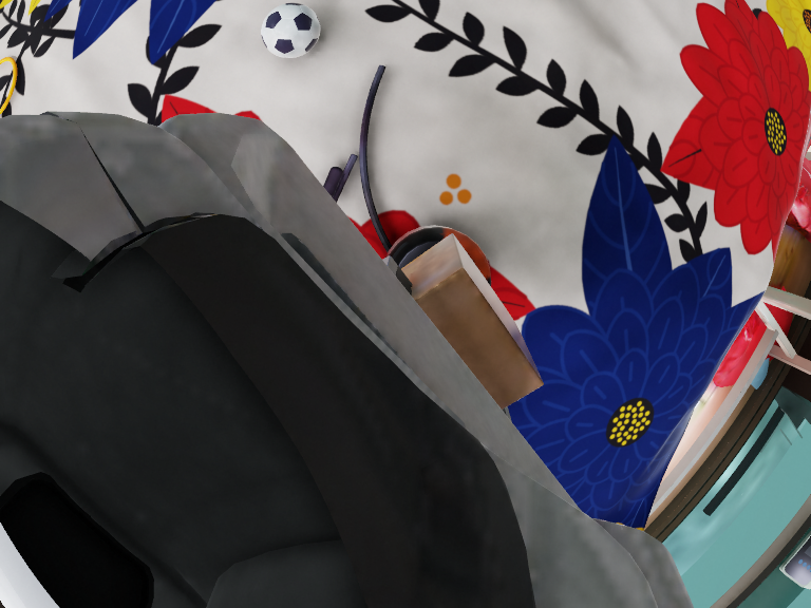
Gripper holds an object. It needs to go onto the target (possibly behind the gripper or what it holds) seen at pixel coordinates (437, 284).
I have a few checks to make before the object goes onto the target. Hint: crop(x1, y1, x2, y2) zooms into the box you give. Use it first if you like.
crop(300, 200, 550, 450)
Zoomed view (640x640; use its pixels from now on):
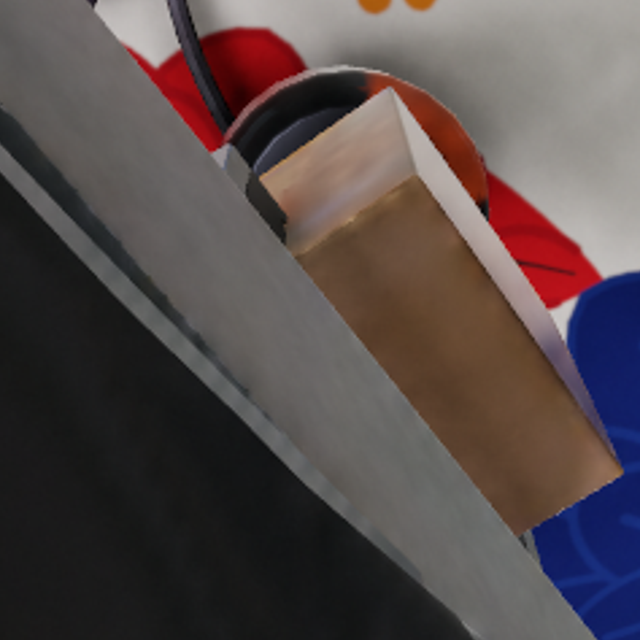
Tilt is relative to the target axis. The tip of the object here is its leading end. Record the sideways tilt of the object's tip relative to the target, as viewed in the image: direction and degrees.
Right, 5°
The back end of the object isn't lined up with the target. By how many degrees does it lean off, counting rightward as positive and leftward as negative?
-5°
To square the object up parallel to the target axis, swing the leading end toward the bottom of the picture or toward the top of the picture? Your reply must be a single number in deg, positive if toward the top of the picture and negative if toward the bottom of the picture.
-8
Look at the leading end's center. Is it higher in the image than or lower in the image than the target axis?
Lower
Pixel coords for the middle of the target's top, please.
[351, 218]
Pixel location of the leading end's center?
[352, 288]
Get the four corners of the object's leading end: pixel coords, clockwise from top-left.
[145, 258], [390, 84], [553, 317], [319, 463]
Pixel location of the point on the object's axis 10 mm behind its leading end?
[354, 309]
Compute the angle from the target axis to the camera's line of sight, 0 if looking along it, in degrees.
13
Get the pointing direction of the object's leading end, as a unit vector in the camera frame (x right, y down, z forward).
[0.05, -0.38, 0.93]
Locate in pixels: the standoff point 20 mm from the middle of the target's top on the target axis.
[364, 238]
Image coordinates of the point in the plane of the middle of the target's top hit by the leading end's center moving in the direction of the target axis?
[343, 269]
